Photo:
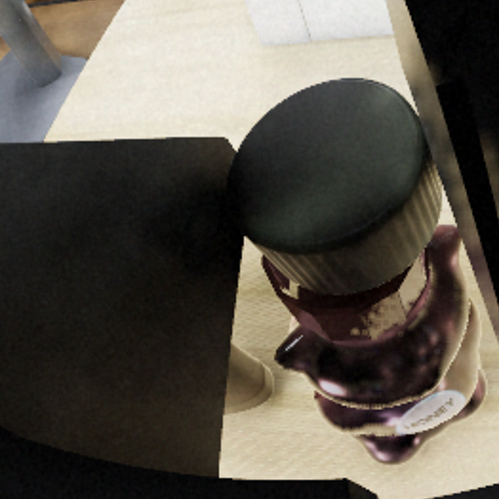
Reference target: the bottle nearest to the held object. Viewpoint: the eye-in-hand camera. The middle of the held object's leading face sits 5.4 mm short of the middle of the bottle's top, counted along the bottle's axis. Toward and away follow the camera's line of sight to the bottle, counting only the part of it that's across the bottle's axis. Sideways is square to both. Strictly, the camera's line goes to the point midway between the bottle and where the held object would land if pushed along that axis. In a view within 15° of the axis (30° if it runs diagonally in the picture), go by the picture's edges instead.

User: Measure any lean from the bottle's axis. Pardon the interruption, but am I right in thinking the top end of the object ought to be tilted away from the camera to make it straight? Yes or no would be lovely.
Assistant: Yes
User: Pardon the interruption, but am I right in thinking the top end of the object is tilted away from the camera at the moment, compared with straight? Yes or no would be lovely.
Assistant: No
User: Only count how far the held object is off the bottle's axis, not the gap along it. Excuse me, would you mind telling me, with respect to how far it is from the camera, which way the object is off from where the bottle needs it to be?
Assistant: Too far from the camera
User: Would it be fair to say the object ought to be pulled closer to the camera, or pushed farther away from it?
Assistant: pulled
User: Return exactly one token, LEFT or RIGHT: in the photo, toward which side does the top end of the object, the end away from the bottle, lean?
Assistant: LEFT
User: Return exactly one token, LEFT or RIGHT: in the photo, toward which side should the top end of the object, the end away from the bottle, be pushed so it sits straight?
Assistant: RIGHT
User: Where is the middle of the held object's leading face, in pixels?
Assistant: [350, 205]
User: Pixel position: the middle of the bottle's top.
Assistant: [338, 241]
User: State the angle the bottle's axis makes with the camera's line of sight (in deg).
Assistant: 32 degrees
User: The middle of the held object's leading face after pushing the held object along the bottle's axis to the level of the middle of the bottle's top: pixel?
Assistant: [355, 219]
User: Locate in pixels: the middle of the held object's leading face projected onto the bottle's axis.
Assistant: [332, 228]
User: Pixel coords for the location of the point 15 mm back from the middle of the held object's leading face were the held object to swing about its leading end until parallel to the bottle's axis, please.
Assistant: [333, 160]
